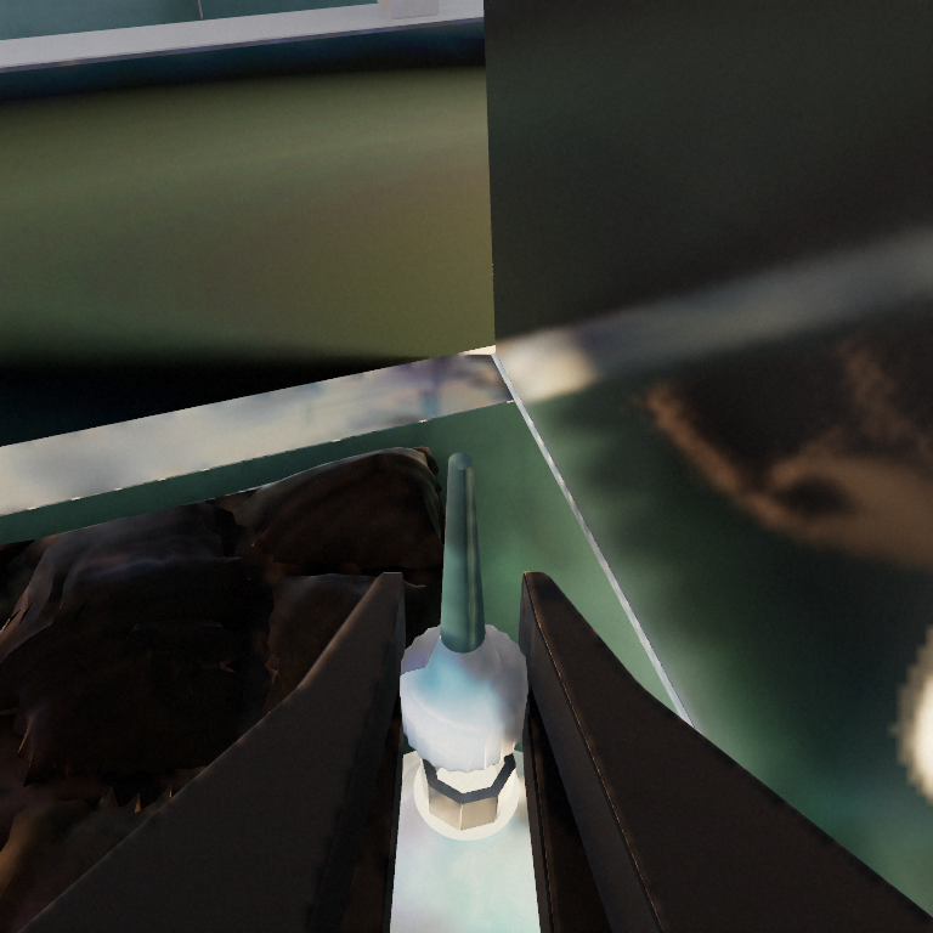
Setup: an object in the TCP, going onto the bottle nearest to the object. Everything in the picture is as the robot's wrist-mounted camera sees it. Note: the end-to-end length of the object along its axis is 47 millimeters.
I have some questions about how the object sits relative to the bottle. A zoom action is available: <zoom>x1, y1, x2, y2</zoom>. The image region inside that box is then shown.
<zoom>180, 440, 620, 880</zoom>
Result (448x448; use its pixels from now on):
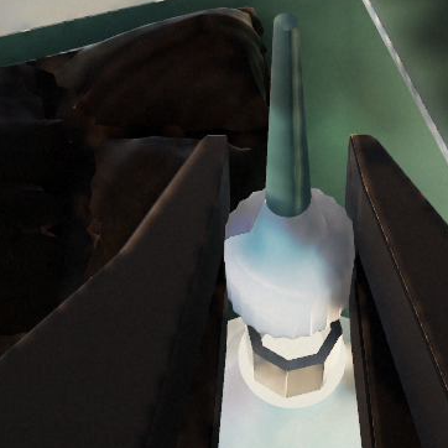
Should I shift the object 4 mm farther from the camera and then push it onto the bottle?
No. That move goes the wrong way. Move the object 4 mm closer to the camera. Then guide it straight on.
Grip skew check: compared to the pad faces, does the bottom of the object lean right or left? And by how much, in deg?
right, 1°
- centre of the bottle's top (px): (293, 324)
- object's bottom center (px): (289, 279)
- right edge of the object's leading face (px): (354, 281)
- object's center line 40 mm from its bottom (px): (285, 70)
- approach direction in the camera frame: [-0.02, 0.71, 0.70]
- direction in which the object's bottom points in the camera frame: [0.01, 0.69, 0.72]
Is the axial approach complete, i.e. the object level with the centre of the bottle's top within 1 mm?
no
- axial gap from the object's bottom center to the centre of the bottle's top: 4 mm
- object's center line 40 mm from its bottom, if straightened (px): (296, 63)
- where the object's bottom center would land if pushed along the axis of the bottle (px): (288, 296)
